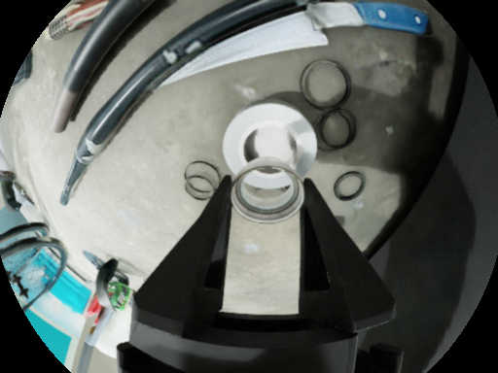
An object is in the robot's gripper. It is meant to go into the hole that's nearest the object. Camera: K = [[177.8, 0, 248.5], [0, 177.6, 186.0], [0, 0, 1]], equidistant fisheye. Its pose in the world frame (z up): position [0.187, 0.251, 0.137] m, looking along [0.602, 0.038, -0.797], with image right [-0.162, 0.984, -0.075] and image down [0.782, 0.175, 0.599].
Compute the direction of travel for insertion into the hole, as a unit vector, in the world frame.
[0.00, 0.00, -1.00]

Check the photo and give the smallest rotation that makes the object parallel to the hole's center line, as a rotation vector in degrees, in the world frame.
[1, -1, 0]

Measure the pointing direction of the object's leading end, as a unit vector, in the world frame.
[-0.01, -0.01, -1.00]

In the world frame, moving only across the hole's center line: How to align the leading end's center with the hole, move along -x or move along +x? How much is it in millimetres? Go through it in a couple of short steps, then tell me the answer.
Move right ≈ 3.0 mm, along [-0.25, 0.97, 0.00]
Move to the far side ≈ -4.8 mm, along [0.97, 0.25, 0.00]
x: 3.0 × -0.25 + -4.8 × 0.97 = -5.4 mm
So: -x, 5.4 mm

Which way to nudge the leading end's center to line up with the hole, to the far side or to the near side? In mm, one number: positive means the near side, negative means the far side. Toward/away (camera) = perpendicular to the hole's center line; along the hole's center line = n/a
4.8

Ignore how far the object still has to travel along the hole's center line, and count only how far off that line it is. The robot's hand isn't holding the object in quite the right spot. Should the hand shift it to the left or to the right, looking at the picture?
It should shift it to the right.

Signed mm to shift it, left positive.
-3.0 mm

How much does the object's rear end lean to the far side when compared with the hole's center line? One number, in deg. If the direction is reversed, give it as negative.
1

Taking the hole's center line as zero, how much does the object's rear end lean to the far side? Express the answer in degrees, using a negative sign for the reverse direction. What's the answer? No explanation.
1
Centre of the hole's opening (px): [270, 151]
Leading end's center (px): [267, 180]
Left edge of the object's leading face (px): [239, 181]
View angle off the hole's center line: 25°
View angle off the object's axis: 36°
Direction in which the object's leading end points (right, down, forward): [0.06, -0.61, 0.79]
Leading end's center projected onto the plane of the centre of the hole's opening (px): [266, 156]
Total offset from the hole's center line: 5.7 mm
